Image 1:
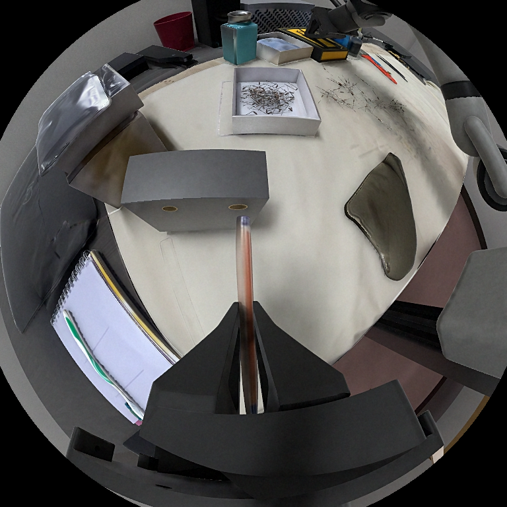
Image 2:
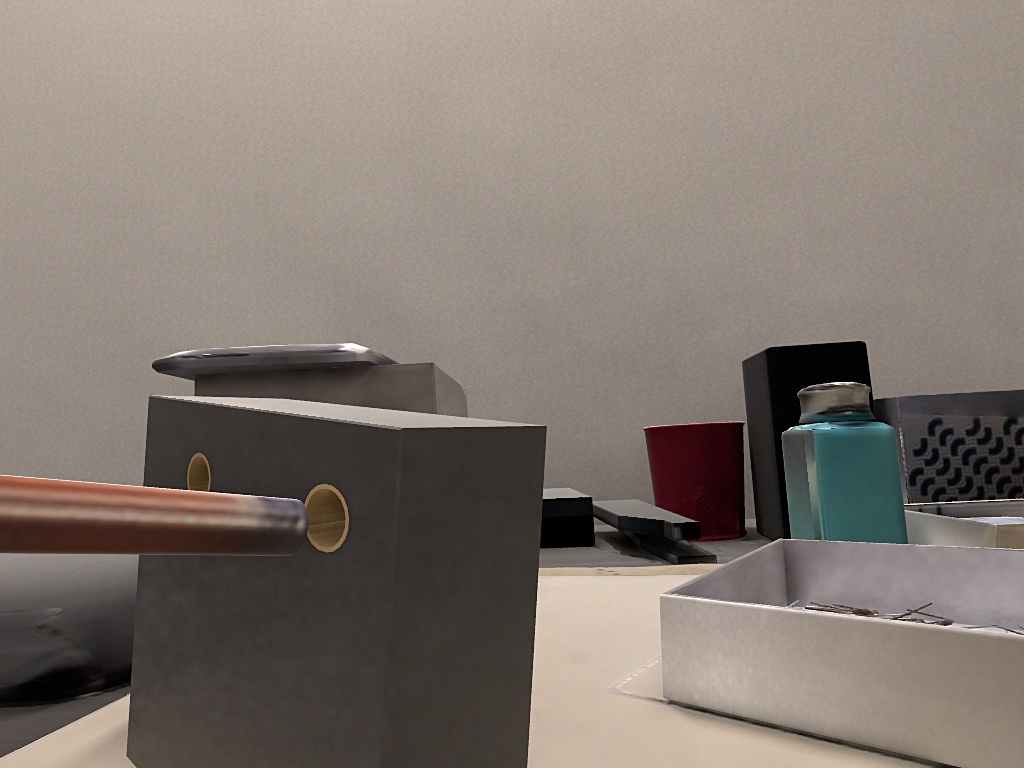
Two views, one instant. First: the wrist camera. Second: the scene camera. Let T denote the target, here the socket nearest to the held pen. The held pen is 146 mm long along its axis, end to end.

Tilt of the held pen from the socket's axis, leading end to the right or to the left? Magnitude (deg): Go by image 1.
0°

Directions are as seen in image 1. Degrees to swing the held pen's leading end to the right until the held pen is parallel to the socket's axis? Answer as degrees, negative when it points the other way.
0

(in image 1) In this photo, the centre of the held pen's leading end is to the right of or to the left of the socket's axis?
right

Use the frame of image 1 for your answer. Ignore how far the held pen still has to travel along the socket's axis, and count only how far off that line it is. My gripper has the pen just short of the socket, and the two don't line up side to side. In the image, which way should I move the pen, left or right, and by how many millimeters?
Left, 3.3 mm

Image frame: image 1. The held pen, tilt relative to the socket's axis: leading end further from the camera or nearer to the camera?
further
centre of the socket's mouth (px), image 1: (238, 207)
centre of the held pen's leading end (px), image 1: (243, 218)
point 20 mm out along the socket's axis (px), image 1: (238, 235)
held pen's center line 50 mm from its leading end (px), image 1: (245, 292)
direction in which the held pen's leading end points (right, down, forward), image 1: [-0.04, -0.97, 0.26]
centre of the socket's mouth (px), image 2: (324, 517)
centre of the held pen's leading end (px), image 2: (292, 527)
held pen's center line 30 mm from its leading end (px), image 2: (67, 517)
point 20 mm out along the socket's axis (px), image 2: (204, 534)
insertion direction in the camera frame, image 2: [0.64, 0.04, 0.77]
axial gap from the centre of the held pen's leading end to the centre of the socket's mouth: 8.0 mm
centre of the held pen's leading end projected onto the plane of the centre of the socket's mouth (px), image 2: (336, 520)
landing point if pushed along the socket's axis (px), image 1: (242, 207)
